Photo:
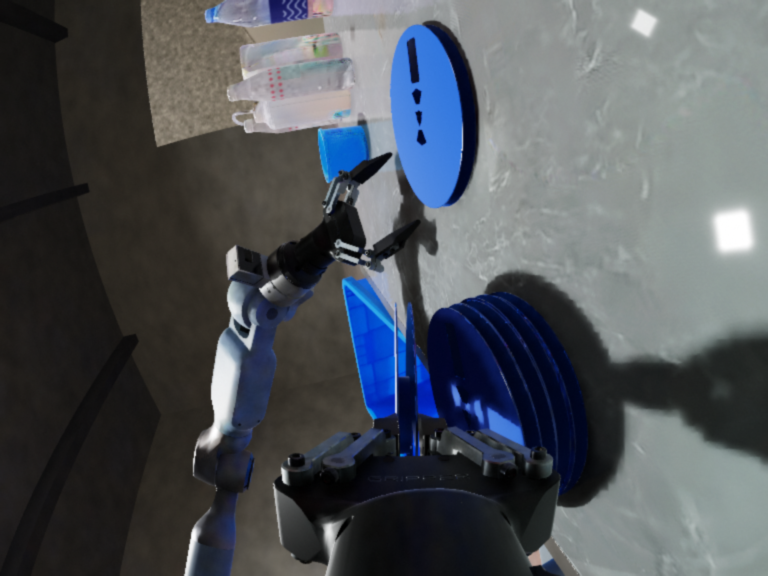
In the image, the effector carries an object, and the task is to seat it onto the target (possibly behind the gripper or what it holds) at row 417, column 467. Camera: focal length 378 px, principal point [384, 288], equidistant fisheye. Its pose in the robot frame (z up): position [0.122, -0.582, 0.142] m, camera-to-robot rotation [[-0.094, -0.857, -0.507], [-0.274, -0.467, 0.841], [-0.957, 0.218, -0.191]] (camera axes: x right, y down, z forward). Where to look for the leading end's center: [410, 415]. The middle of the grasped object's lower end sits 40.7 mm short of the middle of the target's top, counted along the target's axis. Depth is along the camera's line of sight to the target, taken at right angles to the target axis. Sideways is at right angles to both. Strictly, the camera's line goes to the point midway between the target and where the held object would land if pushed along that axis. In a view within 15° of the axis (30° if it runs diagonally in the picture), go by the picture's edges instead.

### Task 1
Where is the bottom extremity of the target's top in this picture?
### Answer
[499, 520]

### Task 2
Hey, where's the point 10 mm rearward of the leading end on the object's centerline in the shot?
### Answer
[398, 415]

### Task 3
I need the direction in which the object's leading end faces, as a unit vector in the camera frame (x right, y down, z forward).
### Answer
[1.00, -0.01, -0.02]

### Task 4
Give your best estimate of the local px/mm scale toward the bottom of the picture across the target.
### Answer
1.2

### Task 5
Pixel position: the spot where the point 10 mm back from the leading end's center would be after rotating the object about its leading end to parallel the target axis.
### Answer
[398, 418]

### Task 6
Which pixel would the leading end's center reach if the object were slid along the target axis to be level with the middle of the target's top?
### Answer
[458, 400]

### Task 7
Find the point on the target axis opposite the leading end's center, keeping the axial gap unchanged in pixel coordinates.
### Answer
[418, 433]

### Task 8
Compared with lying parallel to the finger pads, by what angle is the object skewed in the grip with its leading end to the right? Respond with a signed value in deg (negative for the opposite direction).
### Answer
90

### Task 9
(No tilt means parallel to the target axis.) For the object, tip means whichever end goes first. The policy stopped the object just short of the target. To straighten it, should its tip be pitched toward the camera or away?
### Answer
Its tip should be pitched away from the camera.

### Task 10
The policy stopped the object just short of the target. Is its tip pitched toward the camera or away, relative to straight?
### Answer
Its tip is pitched toward the camera.

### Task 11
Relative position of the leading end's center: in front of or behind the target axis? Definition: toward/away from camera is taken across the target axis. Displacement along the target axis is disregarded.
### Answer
behind

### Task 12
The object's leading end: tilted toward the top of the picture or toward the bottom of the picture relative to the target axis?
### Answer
down

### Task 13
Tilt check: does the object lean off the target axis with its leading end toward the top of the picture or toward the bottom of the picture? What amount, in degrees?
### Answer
16° down

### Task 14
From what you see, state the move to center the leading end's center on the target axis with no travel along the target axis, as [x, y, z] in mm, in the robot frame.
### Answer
[-2.8, -17.9, 0.0]

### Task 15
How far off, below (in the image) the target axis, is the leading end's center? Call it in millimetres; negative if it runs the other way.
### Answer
-16

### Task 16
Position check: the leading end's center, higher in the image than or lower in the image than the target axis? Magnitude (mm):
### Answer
16 mm higher

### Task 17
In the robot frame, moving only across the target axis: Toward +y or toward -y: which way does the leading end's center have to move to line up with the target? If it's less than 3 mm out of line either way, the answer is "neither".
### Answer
-y

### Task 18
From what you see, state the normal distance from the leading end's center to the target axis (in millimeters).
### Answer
18
